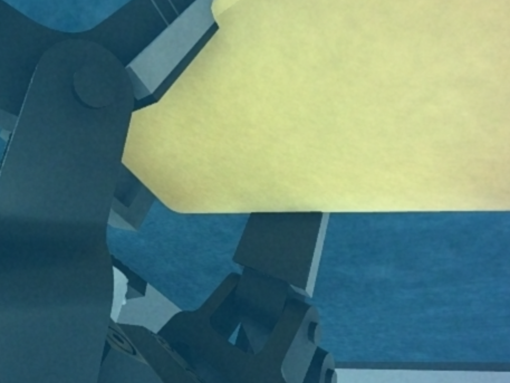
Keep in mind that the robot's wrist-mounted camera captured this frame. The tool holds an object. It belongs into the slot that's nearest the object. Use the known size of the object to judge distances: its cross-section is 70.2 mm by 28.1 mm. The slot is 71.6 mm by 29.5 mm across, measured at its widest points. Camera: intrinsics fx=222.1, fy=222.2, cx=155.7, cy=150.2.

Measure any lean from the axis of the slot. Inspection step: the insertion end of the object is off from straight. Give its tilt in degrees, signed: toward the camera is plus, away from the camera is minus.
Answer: 4.0°
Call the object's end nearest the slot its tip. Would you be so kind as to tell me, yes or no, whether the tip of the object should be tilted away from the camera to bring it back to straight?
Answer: Yes
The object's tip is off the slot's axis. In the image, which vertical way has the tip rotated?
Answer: Down
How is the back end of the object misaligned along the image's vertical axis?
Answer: Tilted up
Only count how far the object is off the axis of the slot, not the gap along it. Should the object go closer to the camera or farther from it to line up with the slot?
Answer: Farther
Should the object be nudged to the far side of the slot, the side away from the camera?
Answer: Yes
